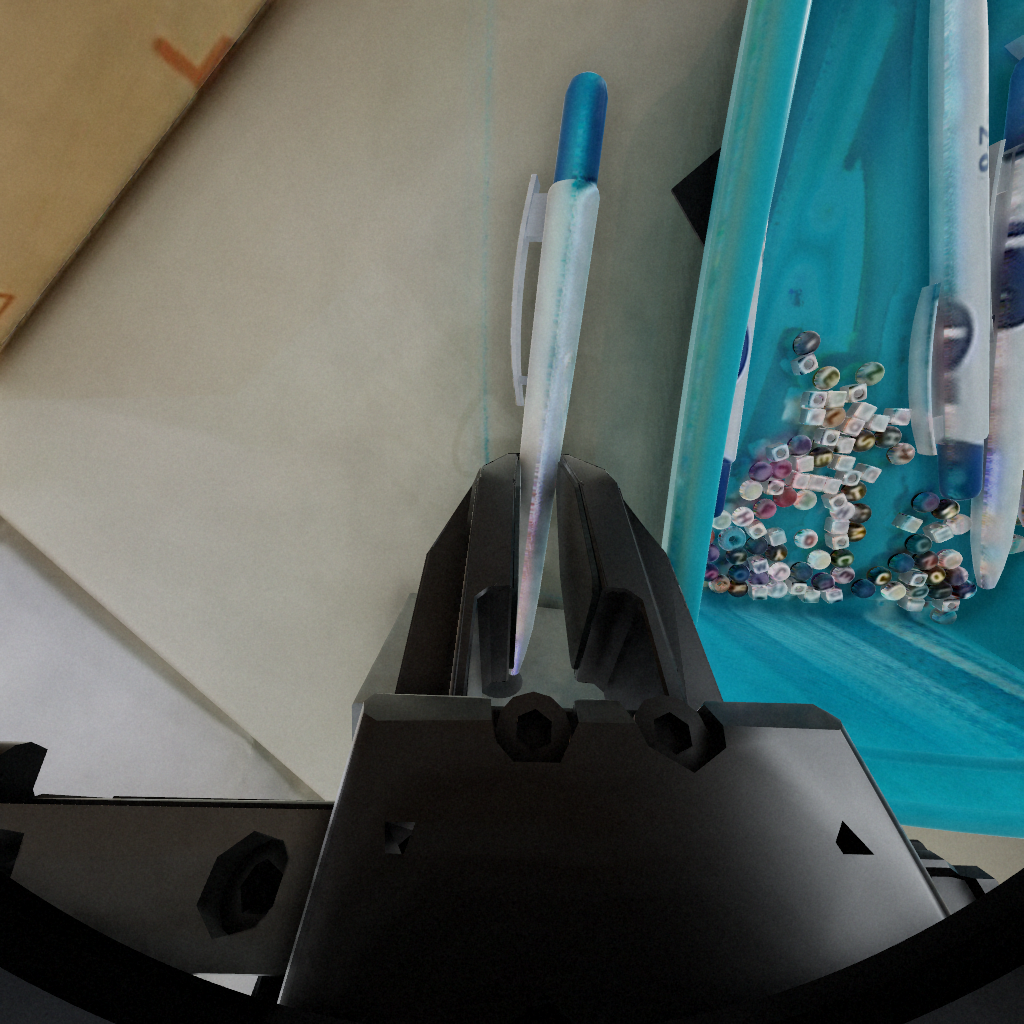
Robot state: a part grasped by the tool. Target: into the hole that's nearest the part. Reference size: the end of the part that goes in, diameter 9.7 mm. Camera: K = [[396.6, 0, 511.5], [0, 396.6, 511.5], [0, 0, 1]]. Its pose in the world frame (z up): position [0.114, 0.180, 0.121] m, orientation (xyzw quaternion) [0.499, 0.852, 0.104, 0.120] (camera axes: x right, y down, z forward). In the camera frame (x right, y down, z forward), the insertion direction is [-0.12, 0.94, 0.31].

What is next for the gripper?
Move the part 4.1 mm to the left and 3.8 mm toward the viewer. Then guide it straight in.

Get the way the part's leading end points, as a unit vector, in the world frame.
[0.92, 0.38, 0.00]

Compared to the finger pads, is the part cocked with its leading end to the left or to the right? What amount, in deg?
4° left

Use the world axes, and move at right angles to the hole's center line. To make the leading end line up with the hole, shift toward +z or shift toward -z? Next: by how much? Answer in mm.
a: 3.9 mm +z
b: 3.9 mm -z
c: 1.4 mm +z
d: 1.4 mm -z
a

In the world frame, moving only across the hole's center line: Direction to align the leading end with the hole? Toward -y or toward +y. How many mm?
3.8 mm -y

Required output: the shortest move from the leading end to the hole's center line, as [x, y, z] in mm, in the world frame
[1.5, -3.8, 3.9]

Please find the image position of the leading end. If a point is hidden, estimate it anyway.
(512, 672)

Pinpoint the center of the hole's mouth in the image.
(497, 679)

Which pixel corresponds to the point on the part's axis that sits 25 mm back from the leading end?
(521, 601)

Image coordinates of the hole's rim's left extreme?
(473, 675)

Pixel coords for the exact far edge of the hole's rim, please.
(500, 662)

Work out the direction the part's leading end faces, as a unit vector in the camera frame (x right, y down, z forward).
[-0.10, 0.95, 0.30]

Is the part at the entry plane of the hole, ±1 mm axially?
Yes

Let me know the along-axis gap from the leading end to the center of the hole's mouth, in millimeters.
0.0

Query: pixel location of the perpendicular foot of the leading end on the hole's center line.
(497, 679)

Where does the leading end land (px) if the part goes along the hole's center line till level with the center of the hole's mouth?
(512, 672)

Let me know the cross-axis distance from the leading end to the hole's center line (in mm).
5.6

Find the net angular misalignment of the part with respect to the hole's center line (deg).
1
